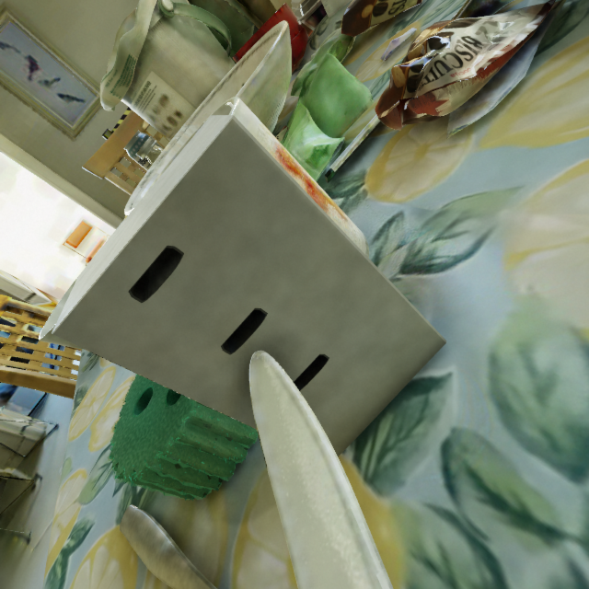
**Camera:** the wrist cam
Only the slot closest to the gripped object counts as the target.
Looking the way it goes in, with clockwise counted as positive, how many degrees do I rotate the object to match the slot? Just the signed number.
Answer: -6
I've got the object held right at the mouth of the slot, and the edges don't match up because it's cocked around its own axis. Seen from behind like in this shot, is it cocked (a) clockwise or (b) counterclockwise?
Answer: a
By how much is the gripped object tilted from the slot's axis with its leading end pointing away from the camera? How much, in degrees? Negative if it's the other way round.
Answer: -1
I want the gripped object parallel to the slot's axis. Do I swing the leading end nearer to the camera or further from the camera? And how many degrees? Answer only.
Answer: 1° further
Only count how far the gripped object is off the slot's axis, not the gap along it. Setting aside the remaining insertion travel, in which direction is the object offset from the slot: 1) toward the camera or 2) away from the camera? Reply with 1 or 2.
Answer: 2
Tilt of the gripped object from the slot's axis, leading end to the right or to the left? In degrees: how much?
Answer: 1° right
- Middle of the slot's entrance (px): (244, 331)
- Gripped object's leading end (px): (256, 353)
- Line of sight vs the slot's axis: 33°
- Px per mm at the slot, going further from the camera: 3.0
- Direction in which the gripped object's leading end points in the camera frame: [-0.32, -0.45, 0.84]
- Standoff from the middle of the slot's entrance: 2.5 mm
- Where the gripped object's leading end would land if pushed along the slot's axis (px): (253, 348)
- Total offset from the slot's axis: 6.7 mm
